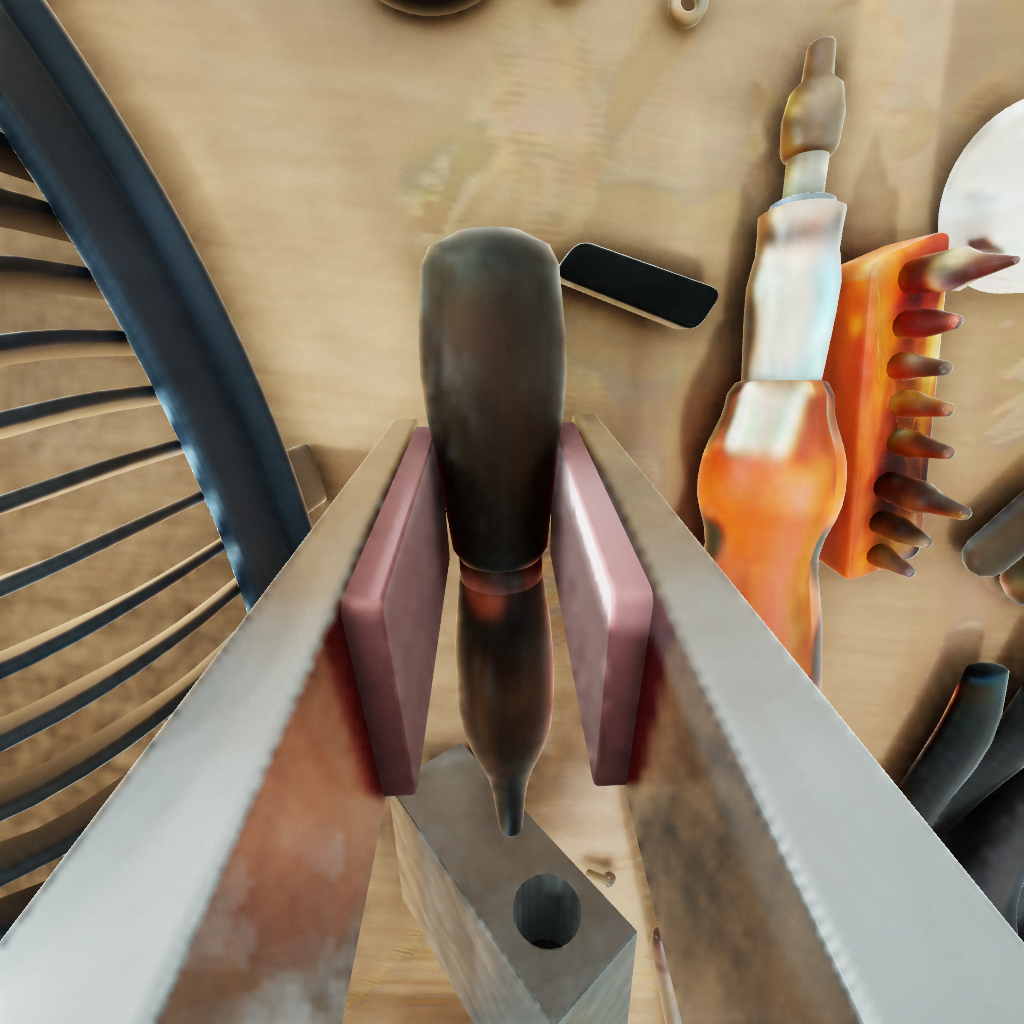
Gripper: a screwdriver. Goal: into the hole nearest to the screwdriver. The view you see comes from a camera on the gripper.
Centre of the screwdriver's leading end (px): [510, 828]
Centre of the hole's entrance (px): [546, 909]
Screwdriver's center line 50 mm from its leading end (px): [503, 613]
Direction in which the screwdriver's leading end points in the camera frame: [0.02, 0.93, 0.36]
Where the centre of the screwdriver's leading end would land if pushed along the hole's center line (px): [512, 896]
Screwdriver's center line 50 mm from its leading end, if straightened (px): [506, 608]
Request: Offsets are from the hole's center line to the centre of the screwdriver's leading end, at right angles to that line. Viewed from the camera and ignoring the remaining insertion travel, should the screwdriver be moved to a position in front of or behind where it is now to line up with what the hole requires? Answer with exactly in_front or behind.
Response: in_front
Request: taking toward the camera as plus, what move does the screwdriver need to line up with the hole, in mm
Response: +2.4 mm
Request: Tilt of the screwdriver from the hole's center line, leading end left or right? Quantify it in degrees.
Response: Right, 0.5 deg
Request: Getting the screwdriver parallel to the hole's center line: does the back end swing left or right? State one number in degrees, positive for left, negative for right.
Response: -0.5
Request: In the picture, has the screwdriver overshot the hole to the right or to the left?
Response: It has overshot to the left.
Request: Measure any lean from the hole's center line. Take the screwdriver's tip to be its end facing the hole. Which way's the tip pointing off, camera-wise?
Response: Away from the camera.
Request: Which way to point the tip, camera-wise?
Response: Toward the camera.
